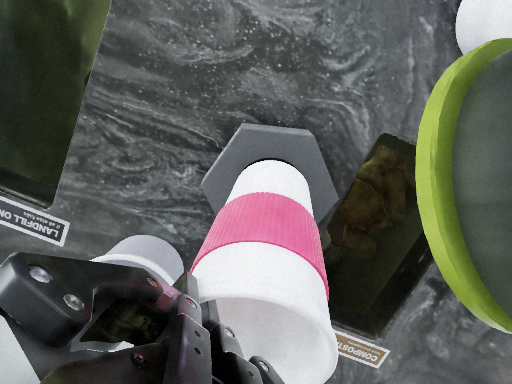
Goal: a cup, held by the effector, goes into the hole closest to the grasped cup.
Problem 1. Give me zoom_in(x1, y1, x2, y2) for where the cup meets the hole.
zoom_in(190, 74, 500, 384)
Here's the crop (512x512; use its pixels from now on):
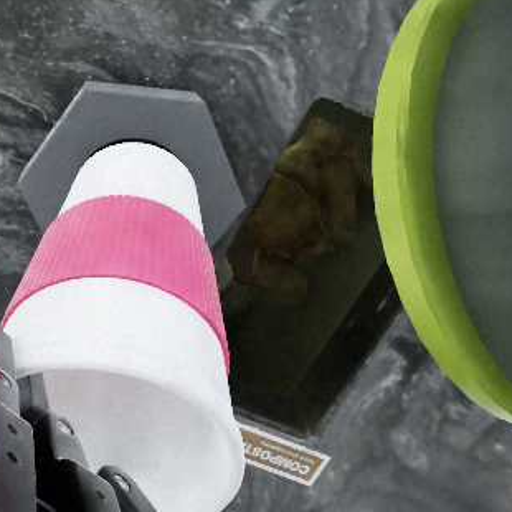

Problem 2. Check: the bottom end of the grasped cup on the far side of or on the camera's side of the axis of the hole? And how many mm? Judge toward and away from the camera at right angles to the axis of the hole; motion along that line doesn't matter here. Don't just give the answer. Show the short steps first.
Leading end at (134, 196), hole at (132, 195)
Gap along the axis ≈ 29.1 mm
Pushed straight in, it lands at (132, 181)
Its miss has a component of 14.5 px towards the camera
Scale that way ≈ 1.58 px/mm
Offset = 14.5 / 1.58 = 9.2 mm
=> 9.2 mm to the camera's side

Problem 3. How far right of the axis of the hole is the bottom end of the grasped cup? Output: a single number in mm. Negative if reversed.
1.4

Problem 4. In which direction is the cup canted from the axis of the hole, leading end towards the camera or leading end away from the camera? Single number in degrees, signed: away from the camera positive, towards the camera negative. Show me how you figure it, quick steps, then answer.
If it were straight, the cup would be seen about 19° from end-on
It's seen about 32° from end-on
Its tail end leans 32 - 19 = 13° away from the camera, so its leading end points towards the camera
=> -13

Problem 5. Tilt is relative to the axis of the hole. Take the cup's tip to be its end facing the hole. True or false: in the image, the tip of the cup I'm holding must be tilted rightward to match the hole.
False
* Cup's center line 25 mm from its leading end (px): (131, 221)
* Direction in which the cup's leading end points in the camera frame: [0.11, -0.52, 0.85]
